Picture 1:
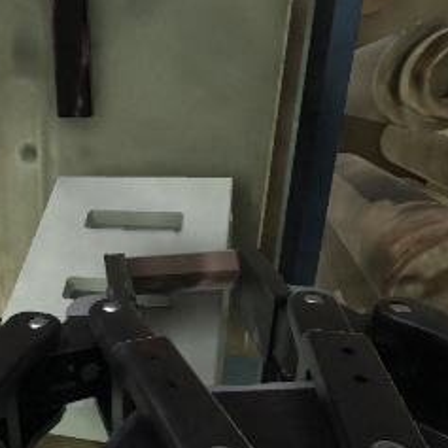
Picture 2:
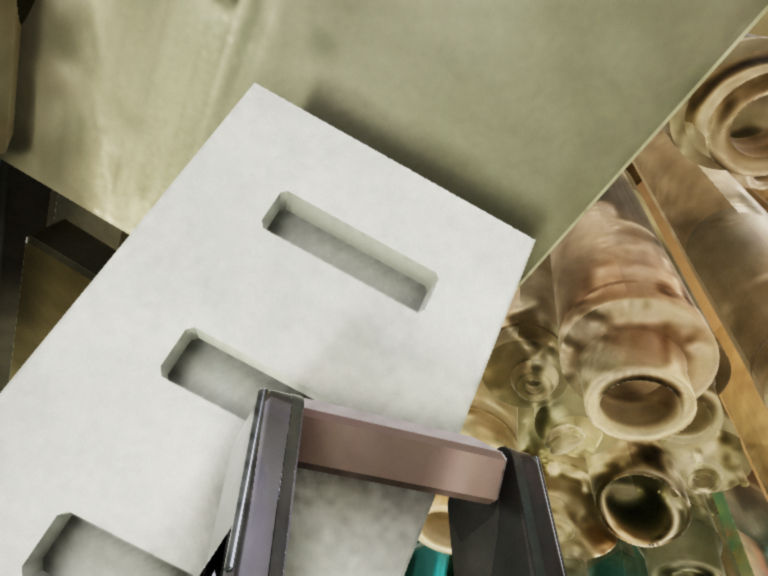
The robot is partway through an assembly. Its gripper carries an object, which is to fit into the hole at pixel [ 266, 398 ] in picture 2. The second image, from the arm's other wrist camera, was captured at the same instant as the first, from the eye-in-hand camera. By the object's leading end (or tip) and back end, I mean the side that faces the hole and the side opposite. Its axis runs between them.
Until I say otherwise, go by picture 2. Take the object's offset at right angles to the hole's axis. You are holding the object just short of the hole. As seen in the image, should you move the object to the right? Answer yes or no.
No

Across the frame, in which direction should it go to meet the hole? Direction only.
left

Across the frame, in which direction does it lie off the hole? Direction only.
right

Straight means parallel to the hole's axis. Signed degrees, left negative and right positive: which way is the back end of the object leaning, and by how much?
+5°

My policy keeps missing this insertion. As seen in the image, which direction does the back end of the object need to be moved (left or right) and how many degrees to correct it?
Left, 5 degrees

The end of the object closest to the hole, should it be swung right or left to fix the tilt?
It should be swung right.

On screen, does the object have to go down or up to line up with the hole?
Up

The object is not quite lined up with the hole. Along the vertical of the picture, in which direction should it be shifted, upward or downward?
Upward

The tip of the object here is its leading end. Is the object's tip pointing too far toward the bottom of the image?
No

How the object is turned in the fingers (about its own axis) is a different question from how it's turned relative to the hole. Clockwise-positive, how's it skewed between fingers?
-2°

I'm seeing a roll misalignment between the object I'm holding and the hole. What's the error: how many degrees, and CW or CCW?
15° CCW
